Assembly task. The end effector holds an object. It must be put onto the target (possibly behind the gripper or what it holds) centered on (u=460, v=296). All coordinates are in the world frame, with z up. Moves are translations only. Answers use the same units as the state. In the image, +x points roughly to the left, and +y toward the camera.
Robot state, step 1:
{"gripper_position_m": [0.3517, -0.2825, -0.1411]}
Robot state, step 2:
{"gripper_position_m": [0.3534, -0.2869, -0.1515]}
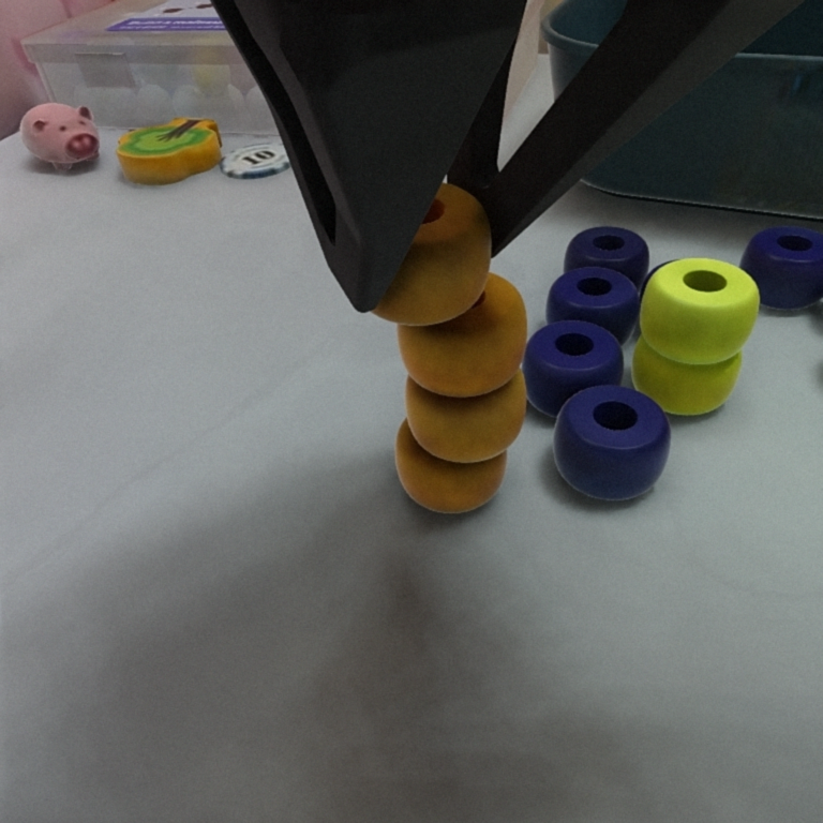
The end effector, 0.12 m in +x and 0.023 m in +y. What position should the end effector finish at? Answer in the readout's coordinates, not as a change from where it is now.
[0.4734, -0.2639, -0.1515]
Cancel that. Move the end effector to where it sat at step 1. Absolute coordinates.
[0.3517, -0.2825, -0.1411]
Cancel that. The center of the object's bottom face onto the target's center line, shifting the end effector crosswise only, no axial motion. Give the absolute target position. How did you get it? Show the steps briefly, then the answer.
Now at [0.3534, -0.2869, -0.1515]
Move by [-0.0088, -0.0021, 0.0000]
x: 0.3534 - 0.0088 = 0.3446
y: -0.2869 - 0.0021 = -0.2890
z: -0.1515 + 0.0000 = -0.1515
=> [0.3446, -0.2890, -0.1515]
